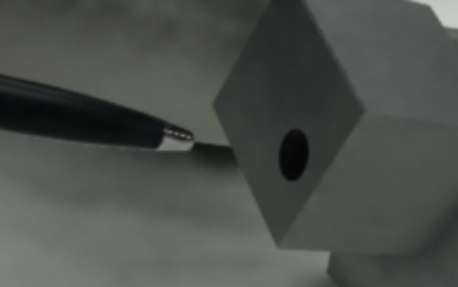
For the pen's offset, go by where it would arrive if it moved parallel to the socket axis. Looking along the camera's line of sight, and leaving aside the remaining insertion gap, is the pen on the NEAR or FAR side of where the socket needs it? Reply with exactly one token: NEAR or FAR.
NEAR
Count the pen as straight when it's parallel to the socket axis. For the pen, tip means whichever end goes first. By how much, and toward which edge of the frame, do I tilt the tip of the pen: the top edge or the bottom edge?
5° toward the top edge
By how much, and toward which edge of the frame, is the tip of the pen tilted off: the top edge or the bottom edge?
5° toward the bottom edge
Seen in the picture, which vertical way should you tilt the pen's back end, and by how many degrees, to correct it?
Down, 5°
